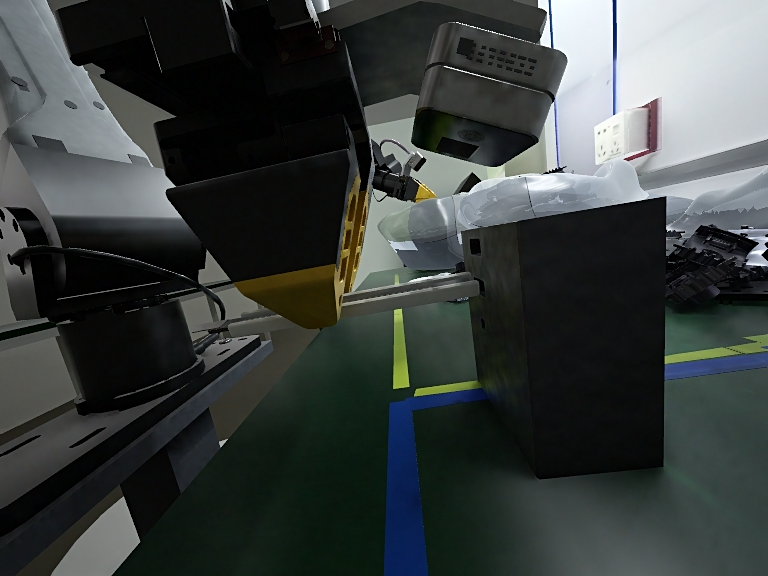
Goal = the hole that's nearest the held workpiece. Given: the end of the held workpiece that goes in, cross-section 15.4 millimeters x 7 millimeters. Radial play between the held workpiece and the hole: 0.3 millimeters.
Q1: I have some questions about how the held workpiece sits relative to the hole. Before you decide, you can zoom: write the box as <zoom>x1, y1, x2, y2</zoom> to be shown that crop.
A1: <zoom>370, 200, 520, 350</zoom>
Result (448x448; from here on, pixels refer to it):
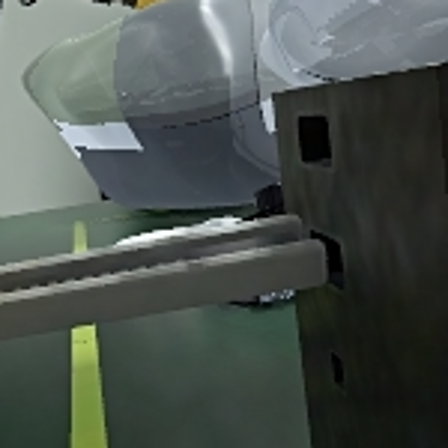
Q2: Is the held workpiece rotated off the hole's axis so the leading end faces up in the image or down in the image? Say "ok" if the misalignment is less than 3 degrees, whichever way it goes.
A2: ok
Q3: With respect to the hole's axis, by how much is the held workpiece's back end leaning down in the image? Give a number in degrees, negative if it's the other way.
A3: 1.4
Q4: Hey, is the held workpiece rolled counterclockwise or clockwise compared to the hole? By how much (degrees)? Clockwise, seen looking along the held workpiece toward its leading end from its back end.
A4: 12.3 degrees clockwise
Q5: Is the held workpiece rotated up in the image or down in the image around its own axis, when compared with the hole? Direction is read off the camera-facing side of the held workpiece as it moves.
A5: down
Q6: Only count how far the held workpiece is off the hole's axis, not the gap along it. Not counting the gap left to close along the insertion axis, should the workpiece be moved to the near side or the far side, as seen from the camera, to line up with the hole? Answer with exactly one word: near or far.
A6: far
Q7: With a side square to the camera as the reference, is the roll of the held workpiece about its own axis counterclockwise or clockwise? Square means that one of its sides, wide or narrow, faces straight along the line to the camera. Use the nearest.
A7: clockwise
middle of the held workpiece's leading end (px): (313, 246)
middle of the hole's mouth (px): (326, 258)
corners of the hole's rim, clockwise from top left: (308, 228), (340, 242), (345, 292), (313, 272)
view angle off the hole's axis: 74.2 degrees
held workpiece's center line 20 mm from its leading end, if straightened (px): (183, 266)
